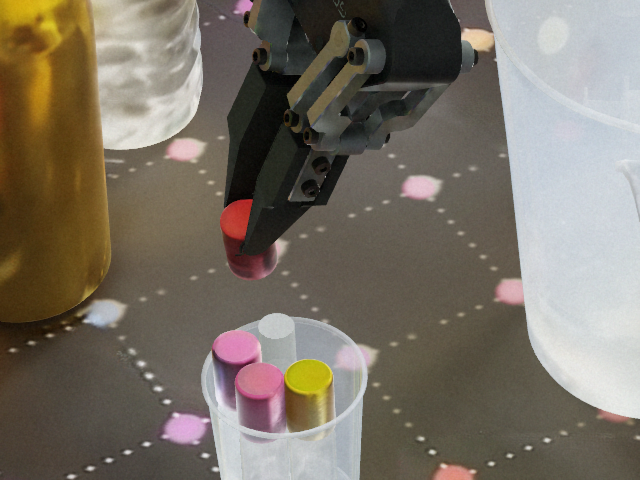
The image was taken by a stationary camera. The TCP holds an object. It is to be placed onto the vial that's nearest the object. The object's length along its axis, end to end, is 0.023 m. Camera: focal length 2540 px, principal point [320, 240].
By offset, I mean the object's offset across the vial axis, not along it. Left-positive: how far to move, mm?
-6 mm
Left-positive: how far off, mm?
6 mm
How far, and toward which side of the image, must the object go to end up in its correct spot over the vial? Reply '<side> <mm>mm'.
right 6mm
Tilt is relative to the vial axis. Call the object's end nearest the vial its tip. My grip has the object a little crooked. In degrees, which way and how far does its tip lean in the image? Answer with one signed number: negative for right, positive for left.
-5°
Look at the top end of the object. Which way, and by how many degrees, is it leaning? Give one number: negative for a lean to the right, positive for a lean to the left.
+5°
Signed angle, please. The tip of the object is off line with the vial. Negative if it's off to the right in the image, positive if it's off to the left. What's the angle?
-5°
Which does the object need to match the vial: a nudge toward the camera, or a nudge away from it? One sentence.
It needs a nudge away from the camera.
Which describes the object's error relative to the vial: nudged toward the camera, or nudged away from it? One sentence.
It's nudged toward the camera.
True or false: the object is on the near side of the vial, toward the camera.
True
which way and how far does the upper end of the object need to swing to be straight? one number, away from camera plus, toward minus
+10°
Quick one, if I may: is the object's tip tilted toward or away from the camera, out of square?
Away
